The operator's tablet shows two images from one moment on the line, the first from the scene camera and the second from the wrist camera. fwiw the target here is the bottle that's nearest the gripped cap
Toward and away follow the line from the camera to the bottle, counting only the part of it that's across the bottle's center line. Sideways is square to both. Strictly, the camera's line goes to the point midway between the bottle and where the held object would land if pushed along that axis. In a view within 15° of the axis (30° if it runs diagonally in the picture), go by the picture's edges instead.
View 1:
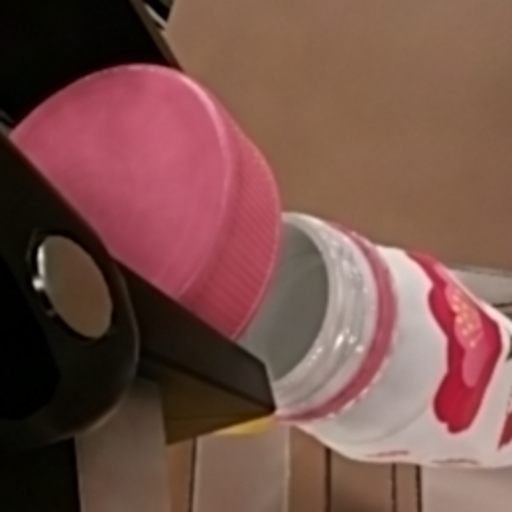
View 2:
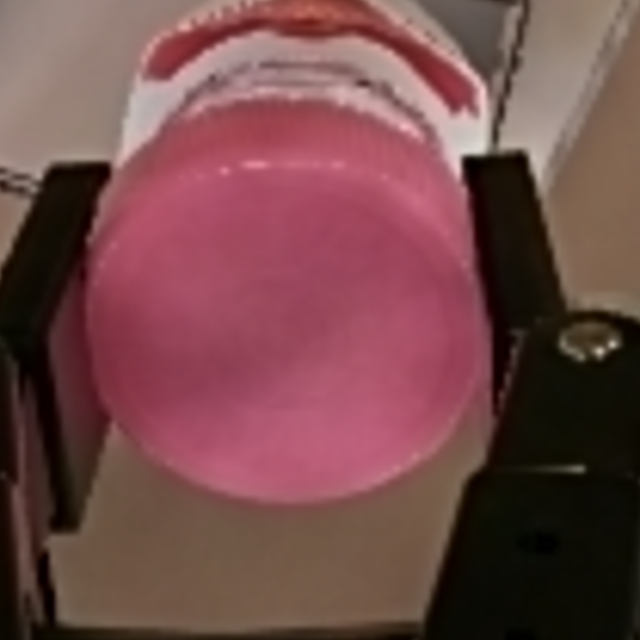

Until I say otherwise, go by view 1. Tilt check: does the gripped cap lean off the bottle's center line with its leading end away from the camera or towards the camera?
Away

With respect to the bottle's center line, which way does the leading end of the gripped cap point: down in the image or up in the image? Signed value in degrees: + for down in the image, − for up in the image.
9
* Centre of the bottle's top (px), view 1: [252, 303]
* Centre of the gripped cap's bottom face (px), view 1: [137, 251]
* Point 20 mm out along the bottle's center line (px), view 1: [169, 269]
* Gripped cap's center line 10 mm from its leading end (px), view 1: [86, 215]
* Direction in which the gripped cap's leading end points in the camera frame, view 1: [0.38, 0.25, 0.89]
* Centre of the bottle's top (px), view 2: [291, 237]
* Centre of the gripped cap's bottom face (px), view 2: [287, 284]
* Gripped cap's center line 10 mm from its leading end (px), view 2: [282, 332]
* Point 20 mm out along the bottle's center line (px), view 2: [285, 269]
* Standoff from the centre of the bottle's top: 26.2 mm
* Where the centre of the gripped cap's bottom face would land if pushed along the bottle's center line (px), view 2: [294, 241]
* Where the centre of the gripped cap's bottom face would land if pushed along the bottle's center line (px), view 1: [253, 300]

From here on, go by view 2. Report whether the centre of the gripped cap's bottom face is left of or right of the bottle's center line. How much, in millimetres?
Right, 0.4 mm
